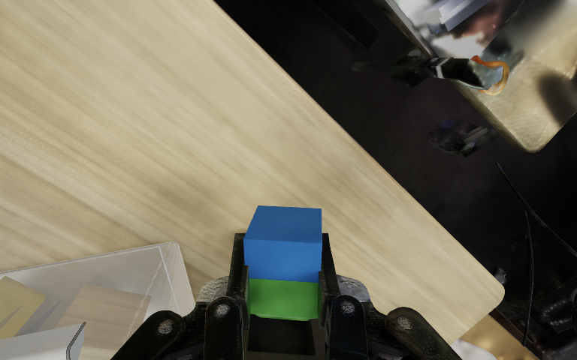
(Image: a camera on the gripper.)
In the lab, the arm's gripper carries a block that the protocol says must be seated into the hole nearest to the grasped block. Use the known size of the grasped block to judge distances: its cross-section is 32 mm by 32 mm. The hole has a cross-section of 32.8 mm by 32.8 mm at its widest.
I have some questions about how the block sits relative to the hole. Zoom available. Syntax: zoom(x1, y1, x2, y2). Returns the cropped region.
zoom(200, 160, 400, 360)
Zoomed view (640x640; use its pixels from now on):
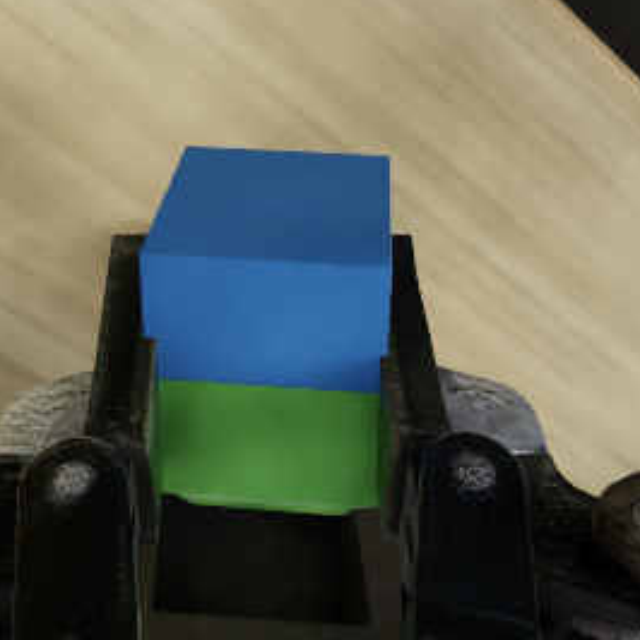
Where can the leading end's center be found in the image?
(275, 445)
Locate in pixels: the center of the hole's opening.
(260, 530)
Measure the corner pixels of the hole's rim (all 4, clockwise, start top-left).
(166, 449), (348, 464), (371, 626), (150, 610)
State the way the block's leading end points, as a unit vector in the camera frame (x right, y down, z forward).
[-0.01, 0.94, 0.35]
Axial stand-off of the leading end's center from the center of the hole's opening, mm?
17.7 mm
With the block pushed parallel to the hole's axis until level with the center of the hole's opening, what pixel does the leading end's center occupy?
(259, 532)
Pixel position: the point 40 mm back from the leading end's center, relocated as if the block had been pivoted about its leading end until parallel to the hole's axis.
(316, 222)
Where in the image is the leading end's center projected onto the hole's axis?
(276, 443)
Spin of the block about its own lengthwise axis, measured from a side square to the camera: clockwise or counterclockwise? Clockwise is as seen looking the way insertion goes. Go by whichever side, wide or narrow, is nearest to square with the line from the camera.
clockwise
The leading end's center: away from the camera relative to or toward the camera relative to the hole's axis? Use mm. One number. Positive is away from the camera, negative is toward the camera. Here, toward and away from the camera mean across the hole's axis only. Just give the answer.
-0.4
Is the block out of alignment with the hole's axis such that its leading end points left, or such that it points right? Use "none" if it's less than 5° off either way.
right
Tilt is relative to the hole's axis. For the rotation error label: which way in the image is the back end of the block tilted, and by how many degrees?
Left, 8.0°
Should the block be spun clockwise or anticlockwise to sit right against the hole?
anticlockwise
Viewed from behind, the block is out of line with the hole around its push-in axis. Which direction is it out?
Clockwise
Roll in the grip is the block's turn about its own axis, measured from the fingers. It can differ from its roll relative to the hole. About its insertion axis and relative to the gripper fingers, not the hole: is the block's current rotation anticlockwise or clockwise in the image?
clockwise
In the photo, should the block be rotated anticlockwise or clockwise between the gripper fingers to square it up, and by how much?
It should be rotated 7.4° anticlockwise between the fingers.
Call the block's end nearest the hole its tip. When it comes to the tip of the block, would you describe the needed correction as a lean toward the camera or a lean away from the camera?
Toward
